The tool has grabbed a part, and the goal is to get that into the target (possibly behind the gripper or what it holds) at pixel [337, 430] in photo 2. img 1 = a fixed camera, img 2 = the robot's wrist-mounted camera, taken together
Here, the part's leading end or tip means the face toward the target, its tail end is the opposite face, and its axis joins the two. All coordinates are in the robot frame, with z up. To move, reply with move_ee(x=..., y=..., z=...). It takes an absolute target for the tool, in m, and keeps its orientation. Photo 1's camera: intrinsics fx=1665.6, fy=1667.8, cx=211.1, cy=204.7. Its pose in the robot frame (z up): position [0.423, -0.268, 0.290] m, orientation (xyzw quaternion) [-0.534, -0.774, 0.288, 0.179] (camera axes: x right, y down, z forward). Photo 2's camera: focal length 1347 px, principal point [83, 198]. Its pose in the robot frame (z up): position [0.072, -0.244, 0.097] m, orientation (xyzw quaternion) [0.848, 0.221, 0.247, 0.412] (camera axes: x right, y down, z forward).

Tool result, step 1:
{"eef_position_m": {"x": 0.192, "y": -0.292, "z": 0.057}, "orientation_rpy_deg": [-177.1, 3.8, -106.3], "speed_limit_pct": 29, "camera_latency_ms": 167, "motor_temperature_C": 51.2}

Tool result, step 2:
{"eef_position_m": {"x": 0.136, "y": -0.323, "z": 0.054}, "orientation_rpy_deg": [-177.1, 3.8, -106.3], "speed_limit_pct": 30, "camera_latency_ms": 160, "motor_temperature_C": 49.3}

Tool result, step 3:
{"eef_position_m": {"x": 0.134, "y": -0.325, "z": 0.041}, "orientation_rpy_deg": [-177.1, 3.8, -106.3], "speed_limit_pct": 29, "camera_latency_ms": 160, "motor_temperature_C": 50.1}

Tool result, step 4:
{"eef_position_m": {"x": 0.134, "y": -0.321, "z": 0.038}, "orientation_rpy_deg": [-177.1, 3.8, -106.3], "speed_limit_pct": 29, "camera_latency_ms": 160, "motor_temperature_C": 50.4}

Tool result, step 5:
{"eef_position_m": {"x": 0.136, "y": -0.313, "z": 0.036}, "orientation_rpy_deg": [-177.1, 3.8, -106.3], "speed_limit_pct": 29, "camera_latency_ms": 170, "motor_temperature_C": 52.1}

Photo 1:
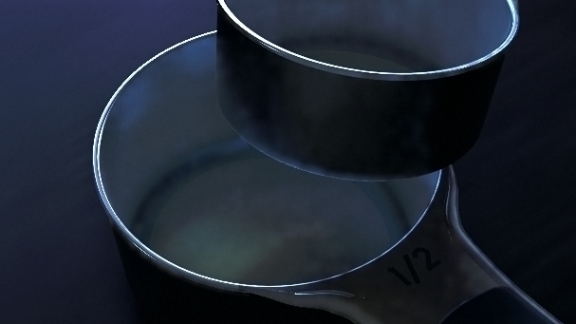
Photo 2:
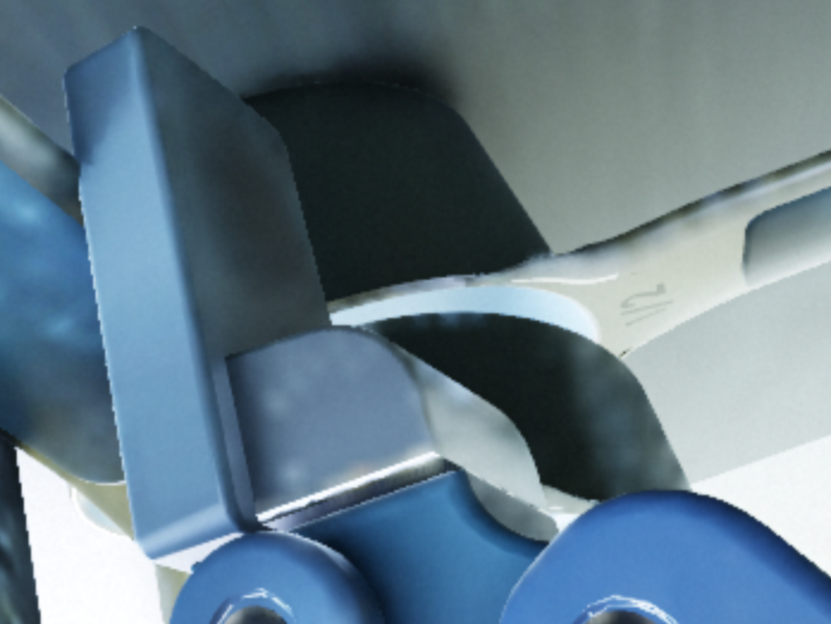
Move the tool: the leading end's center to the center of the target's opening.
move_ee(x=0.143, y=-0.327, z=0.026)
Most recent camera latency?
170 ms
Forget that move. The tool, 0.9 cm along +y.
move_ee(x=0.136, y=-0.304, z=0.036)
